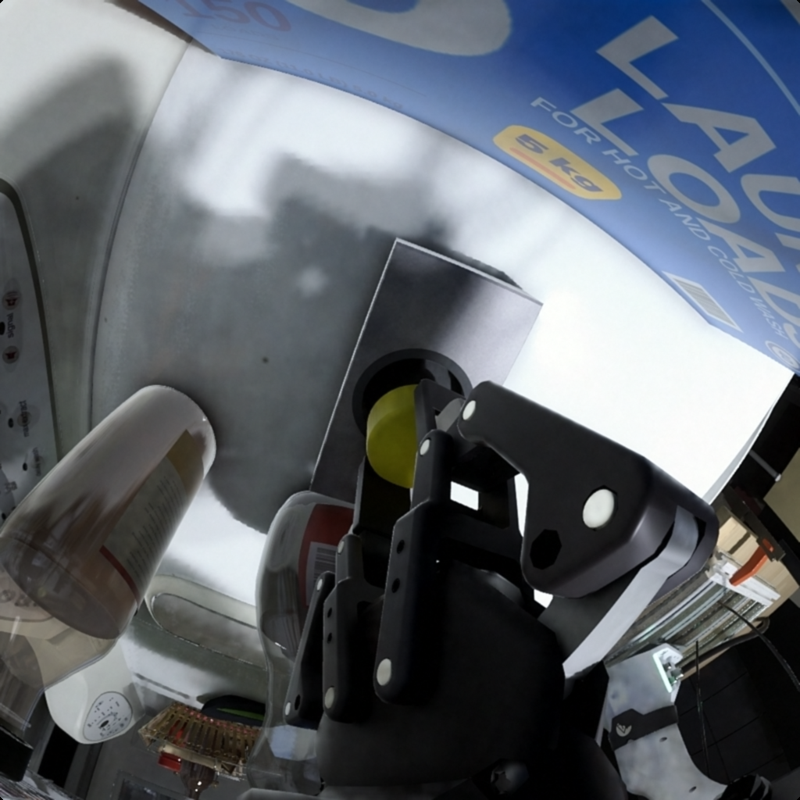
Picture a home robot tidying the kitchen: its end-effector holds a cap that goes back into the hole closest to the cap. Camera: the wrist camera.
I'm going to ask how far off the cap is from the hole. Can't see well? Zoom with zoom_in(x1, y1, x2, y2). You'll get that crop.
zoom_in(360, 310, 550, 500)
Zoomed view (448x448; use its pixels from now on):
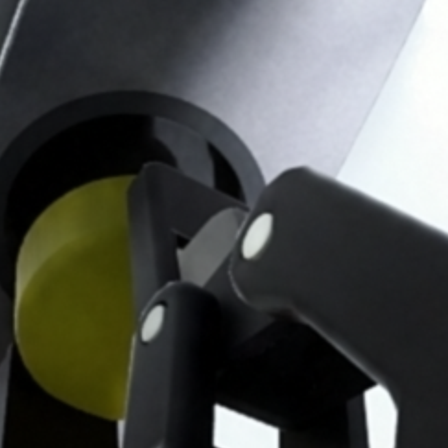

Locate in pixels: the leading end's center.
(129, 275)

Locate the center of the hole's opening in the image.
(126, 228)

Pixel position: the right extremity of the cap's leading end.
(241, 264)

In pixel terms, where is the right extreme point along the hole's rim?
(248, 218)

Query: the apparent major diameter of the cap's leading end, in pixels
225

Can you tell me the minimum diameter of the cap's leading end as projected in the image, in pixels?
188

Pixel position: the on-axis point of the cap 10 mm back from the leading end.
(133, 308)

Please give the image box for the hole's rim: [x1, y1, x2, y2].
[3, 113, 246, 330]

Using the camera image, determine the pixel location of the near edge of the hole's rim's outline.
(116, 113)

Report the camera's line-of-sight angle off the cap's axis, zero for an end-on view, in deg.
33

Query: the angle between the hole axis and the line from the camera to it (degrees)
28

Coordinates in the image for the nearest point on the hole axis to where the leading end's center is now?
(127, 243)

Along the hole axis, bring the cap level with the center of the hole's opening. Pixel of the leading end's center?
(128, 260)

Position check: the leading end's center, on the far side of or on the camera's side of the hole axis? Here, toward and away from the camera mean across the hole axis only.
Far side

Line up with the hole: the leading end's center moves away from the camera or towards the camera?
Towards
